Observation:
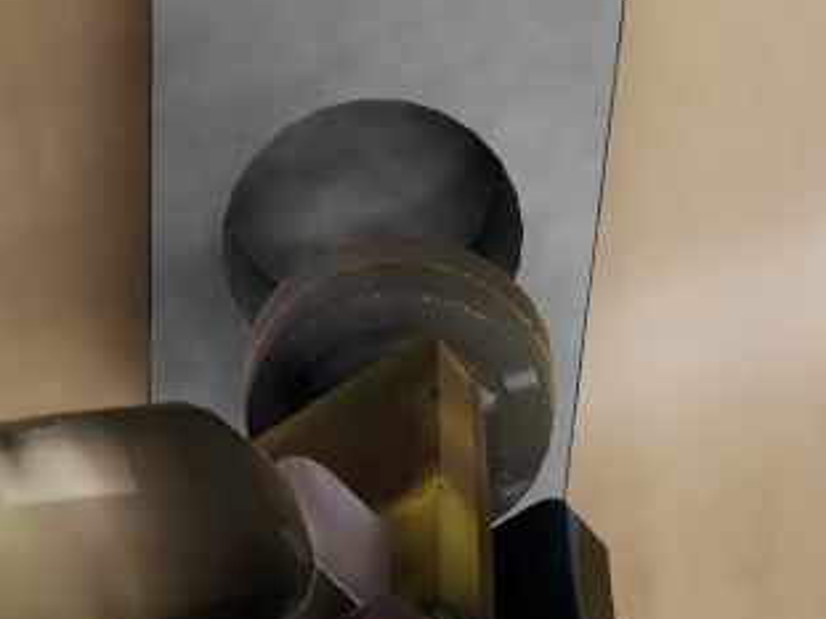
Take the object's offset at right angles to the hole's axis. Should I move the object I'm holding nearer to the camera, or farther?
I should move it nearer.
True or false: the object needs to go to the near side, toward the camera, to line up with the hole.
True
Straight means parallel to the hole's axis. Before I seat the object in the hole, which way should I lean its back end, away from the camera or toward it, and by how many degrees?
Toward the camera, by 2 degrees.
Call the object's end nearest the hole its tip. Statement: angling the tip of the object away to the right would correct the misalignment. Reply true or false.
false
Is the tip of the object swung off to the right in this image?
Yes.
